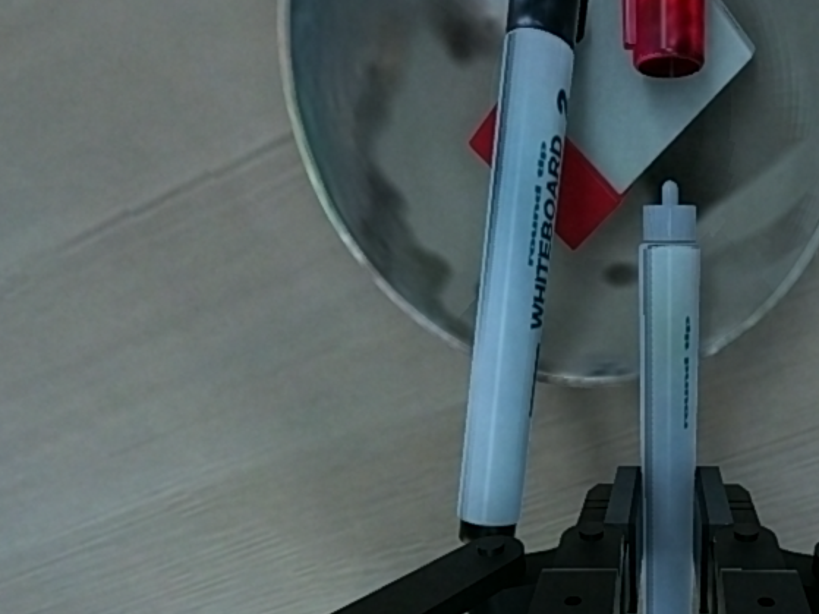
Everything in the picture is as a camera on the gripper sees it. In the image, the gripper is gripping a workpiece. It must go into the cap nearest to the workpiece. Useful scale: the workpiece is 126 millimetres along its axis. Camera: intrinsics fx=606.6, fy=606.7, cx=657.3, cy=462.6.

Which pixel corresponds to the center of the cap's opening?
(668,68)
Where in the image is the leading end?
(669,180)
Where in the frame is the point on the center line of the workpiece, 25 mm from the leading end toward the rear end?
(669,301)
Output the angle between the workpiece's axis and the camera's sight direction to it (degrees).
86
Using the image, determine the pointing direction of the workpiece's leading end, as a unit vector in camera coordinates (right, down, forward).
[0.00, -0.94, -0.35]
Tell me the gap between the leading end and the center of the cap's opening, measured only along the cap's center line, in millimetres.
22
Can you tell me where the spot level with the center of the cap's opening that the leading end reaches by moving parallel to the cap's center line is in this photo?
(669,64)
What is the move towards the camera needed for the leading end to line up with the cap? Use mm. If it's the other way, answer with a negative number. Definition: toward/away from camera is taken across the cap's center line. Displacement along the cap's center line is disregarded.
-2
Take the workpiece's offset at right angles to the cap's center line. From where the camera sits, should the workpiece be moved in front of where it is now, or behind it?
behind
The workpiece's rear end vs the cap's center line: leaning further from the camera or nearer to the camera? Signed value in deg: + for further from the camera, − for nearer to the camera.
+4
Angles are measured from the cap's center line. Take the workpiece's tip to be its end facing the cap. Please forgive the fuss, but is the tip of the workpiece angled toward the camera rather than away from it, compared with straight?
Yes
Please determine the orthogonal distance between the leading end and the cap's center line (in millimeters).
2
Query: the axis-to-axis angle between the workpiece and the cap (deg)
4
